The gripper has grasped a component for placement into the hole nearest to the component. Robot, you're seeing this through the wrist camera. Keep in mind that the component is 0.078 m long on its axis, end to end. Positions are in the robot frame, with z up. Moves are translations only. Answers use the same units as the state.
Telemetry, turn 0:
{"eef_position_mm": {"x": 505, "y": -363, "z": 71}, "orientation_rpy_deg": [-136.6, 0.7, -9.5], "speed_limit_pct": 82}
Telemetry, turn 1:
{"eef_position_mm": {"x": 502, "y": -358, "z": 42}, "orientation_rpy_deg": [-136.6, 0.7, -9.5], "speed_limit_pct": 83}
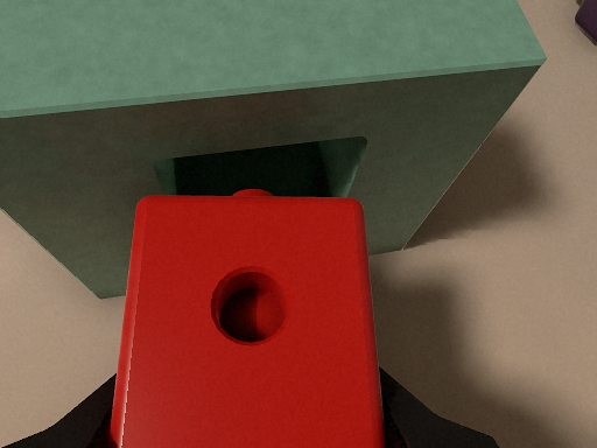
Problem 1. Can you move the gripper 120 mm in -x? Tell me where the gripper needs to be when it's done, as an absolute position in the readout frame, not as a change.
{"x": 382, "y": -358, "z": 42}
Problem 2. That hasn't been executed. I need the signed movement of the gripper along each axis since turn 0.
{"x": -3, "y": 5, "z": -29}
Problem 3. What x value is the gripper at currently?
502
